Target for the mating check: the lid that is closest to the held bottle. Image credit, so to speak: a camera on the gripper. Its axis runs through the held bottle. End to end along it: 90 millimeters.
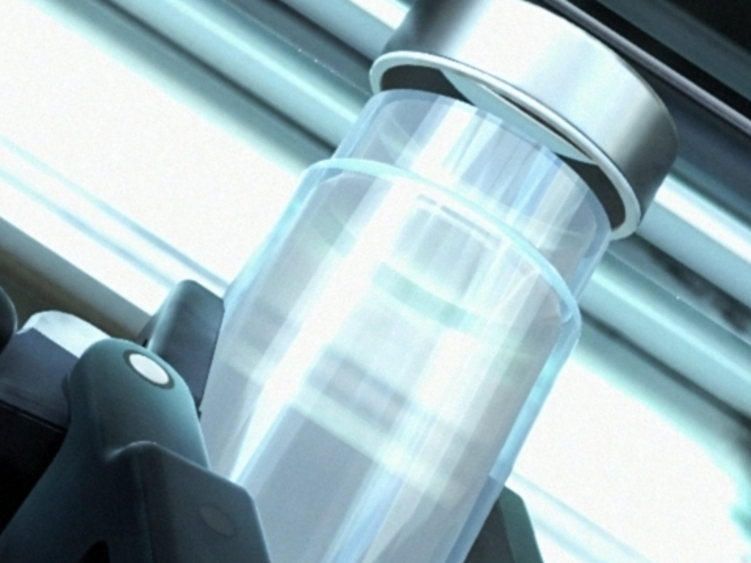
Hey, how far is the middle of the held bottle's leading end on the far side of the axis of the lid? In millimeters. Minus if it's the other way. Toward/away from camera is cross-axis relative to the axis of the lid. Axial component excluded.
-5

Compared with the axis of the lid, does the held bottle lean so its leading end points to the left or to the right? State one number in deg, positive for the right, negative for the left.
-1

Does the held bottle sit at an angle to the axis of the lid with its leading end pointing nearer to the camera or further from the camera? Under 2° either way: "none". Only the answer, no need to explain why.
further

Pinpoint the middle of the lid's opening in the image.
[499, 151]

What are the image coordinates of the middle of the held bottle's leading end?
[484, 176]

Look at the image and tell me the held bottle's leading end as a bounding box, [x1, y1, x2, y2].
[363, 88, 611, 257]

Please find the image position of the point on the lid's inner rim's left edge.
[379, 78]

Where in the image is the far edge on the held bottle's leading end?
[458, 220]

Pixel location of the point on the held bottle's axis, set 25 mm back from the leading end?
[396, 329]

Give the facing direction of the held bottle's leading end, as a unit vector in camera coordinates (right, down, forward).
[0.48, -0.76, 0.44]

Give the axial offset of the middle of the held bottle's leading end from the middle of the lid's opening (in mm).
6

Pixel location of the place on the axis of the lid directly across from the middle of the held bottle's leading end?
[478, 186]

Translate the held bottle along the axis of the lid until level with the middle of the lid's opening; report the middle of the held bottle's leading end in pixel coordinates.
[505, 141]

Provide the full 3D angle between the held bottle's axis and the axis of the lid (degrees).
5
